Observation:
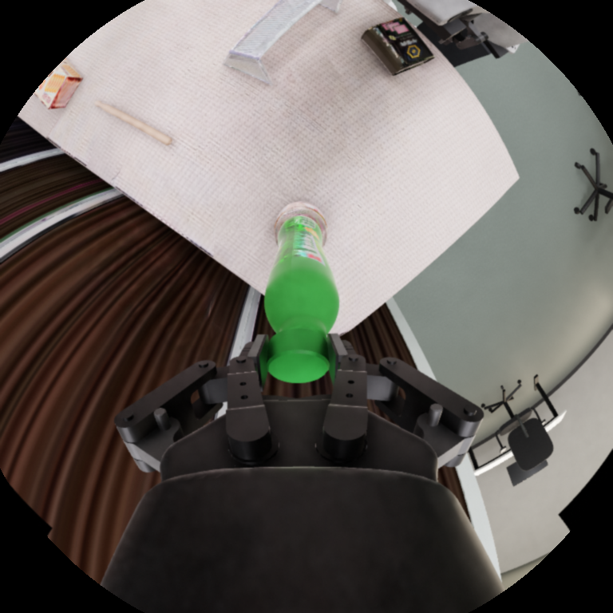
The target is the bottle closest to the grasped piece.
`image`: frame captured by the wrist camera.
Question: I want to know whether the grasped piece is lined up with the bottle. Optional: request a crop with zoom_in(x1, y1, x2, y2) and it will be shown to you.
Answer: zoom_in(260, 290, 360, 390)
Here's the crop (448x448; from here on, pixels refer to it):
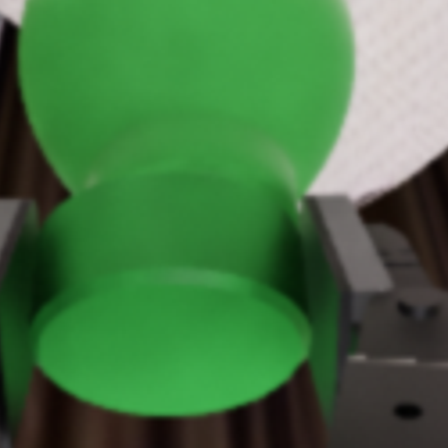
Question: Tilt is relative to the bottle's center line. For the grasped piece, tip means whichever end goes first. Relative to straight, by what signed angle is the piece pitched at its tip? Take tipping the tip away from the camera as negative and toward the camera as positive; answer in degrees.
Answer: +9°
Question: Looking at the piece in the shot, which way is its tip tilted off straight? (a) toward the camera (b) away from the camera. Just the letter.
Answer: a
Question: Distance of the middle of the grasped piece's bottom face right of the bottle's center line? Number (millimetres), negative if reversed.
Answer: -4
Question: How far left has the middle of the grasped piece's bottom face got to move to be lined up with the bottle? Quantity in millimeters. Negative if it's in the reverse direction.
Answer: -4
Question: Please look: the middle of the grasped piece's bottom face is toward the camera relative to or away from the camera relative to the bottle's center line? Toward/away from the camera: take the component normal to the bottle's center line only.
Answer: Toward
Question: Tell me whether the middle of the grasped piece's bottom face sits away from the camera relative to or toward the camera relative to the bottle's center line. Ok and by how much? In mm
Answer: Toward, 3 mm
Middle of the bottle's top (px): (193, 249)
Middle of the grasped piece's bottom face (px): (169, 257)
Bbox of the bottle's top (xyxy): [86, 167, 298, 319]
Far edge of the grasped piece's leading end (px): (171, 326)
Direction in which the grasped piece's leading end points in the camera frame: [-0.03, -0.70, 0.71]
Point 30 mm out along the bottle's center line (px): (198, 401)
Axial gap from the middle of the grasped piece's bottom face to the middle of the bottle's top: 4 mm
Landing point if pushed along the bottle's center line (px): (168, 236)
